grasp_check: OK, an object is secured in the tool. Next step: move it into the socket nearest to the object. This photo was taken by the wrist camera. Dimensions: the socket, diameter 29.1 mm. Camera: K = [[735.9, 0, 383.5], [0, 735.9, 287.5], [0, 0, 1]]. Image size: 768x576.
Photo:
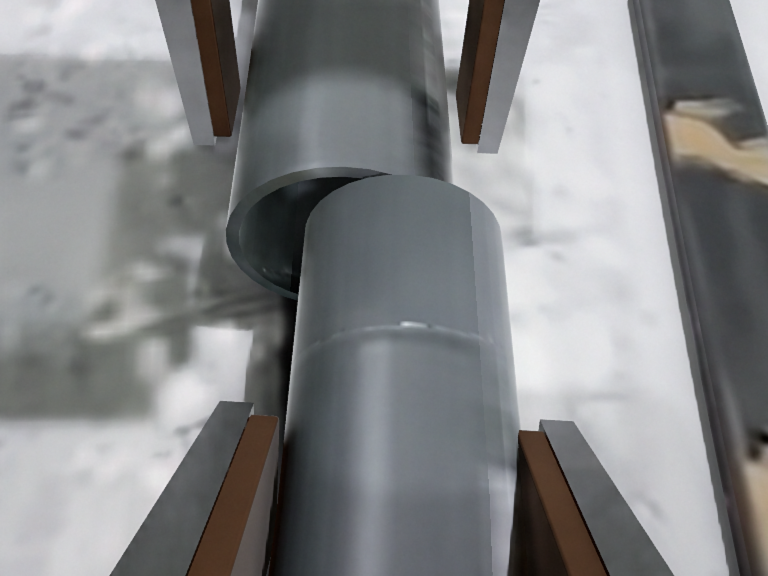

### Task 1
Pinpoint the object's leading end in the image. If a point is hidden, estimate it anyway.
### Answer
[403, 243]
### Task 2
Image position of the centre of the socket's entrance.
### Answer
[342, 243]
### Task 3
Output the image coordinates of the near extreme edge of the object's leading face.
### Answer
[407, 173]
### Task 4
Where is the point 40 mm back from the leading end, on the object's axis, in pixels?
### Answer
[391, 539]
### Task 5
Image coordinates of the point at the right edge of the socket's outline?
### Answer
[445, 243]
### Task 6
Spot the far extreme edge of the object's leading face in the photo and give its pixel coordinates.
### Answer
[399, 298]
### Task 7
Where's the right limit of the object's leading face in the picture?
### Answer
[501, 247]
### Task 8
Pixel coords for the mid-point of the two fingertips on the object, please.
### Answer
[392, 480]
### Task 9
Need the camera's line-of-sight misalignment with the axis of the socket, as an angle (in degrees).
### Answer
54°
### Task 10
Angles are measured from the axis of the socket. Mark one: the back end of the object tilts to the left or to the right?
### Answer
left
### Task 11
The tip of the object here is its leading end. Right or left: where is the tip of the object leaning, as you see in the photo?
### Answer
right
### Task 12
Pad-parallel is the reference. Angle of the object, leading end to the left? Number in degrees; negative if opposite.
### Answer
0
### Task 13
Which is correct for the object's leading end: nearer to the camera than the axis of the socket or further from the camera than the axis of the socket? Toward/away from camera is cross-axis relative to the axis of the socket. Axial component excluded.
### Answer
Nearer
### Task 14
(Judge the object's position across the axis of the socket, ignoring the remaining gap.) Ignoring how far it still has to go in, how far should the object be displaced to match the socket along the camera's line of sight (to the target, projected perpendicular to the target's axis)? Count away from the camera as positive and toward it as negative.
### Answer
+3.8 mm
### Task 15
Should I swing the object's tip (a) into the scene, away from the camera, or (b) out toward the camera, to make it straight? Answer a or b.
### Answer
b
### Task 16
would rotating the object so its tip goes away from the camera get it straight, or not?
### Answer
no
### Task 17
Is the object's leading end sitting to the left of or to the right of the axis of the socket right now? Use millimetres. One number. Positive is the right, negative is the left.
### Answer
+8.4
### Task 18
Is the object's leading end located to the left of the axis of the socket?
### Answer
No
